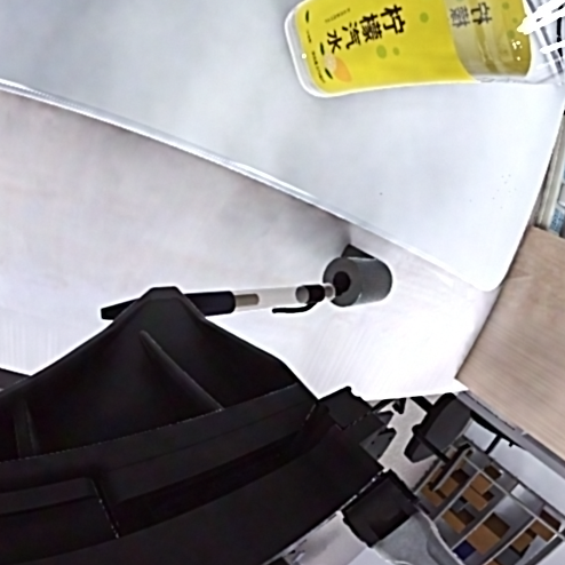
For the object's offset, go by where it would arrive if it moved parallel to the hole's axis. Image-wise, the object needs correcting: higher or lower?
Higher
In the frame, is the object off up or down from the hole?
down
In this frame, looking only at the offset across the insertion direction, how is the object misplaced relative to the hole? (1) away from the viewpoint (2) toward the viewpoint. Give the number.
2
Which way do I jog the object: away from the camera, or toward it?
away
